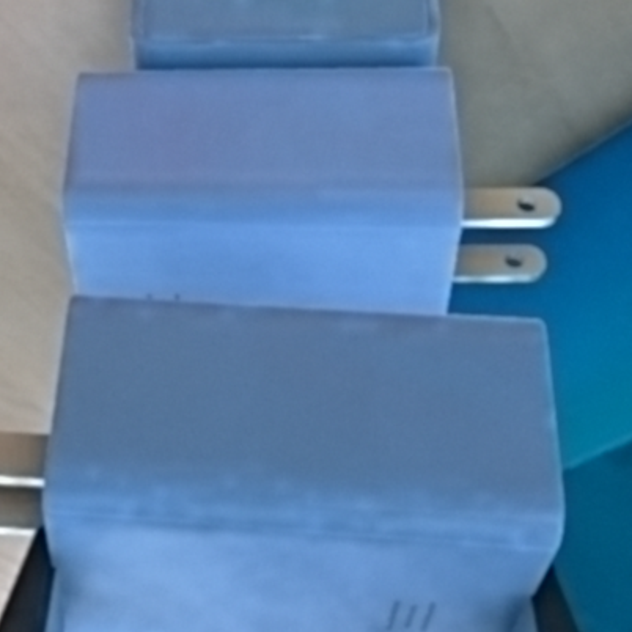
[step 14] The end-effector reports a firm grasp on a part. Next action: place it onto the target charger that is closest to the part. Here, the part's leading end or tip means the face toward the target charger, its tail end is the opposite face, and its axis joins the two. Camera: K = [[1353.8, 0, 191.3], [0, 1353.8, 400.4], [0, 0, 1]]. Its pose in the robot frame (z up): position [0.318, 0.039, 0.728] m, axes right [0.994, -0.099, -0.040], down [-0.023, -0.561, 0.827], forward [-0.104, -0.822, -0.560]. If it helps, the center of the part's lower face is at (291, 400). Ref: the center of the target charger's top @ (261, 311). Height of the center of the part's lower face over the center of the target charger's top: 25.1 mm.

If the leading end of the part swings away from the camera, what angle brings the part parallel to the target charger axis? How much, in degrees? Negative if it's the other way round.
1
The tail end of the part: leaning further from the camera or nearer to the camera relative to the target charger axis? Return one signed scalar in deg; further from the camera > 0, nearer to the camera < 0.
1
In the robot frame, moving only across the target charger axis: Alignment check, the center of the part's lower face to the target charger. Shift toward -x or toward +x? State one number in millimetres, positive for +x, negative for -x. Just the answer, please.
-4.9
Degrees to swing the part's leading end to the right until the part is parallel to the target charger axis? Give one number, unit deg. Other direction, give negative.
-1
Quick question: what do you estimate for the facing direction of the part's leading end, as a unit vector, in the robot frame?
[0.02, 0.01, -1.00]
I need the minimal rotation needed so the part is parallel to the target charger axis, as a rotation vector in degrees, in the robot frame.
[-1, 1, 0]
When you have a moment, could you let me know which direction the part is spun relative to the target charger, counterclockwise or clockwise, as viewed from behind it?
Clockwise
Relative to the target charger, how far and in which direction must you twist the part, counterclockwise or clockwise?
Twist it 4° counterclockwise.
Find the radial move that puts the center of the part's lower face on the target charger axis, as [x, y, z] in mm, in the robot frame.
[-4.9, -13.5, 0.0]
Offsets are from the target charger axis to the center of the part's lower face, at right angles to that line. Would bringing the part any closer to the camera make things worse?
Yes
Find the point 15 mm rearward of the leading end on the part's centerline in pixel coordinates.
(289, 504)
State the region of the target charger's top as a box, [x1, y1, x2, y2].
[59, 212, 465, 394]
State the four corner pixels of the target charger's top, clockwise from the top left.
(59, 214), (465, 212), (434, 394), (93, 392)
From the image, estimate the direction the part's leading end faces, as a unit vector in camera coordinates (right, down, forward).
[0.06, -0.83, 0.55]
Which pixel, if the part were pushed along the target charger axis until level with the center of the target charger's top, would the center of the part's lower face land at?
(291, 249)
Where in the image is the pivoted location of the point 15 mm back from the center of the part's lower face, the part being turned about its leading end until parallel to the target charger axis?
(292, 503)
